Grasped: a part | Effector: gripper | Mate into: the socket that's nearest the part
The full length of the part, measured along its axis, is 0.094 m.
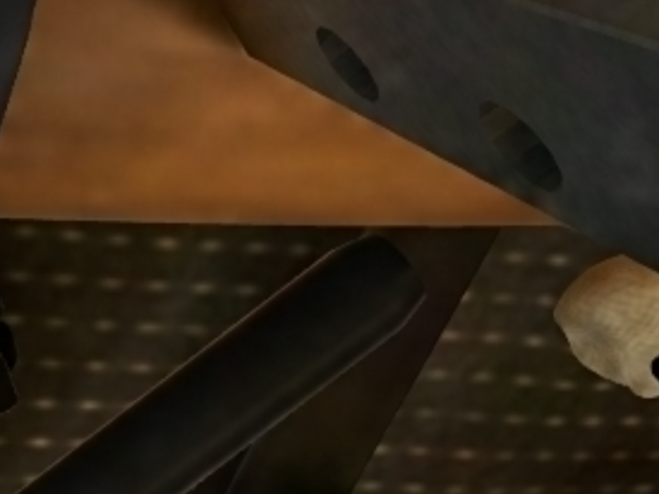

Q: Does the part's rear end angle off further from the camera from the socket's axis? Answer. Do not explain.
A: No

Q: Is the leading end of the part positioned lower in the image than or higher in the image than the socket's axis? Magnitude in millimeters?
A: Lower, 2.0 mm

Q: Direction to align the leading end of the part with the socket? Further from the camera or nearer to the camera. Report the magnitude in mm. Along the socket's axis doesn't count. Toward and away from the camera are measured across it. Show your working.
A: Leading end at [396, 265], socket at [519, 147]
Gap along the axis ≈ 18.9 mm
Pushed straight in, it lands at [543, 152]
Its miss has a component of 13.9 px nearer to the camera
Scale that way ≈ 3.29 px/mm
Offset = 13.9 / 3.29 = 4.2 mm
So: Further, 4.2 mm

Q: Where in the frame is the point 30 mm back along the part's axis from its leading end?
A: [170, 437]

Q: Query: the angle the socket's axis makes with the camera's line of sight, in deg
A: 72°

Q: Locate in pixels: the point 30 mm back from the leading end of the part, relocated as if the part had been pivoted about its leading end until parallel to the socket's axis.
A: [170, 438]
